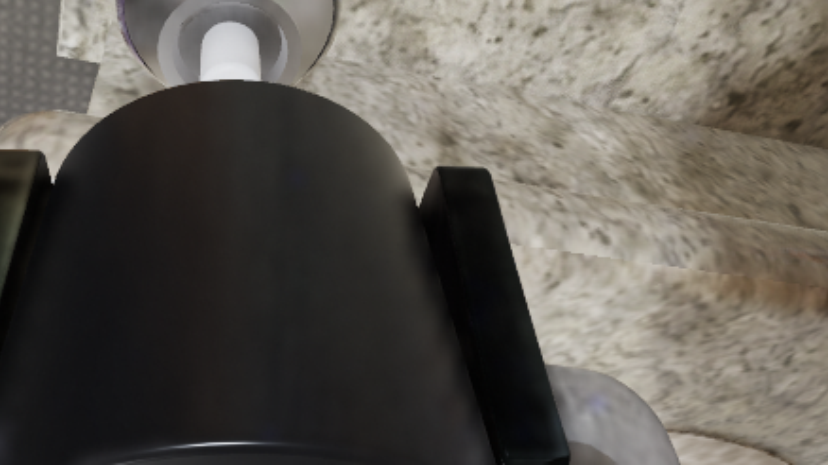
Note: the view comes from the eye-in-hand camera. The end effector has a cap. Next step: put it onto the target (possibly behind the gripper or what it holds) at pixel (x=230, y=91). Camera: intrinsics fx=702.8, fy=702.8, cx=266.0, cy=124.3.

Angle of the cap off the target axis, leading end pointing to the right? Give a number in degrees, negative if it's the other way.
0
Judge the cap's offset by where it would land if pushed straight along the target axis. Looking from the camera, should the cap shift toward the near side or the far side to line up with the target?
Far side
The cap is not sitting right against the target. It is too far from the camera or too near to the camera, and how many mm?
Too near to the camera, by 3.8 mm.
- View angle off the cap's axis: 45°
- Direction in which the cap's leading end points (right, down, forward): [-0.04, -0.59, 0.81]
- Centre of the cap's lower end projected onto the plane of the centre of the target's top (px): [231, 75]
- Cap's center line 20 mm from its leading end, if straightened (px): [235, 350]
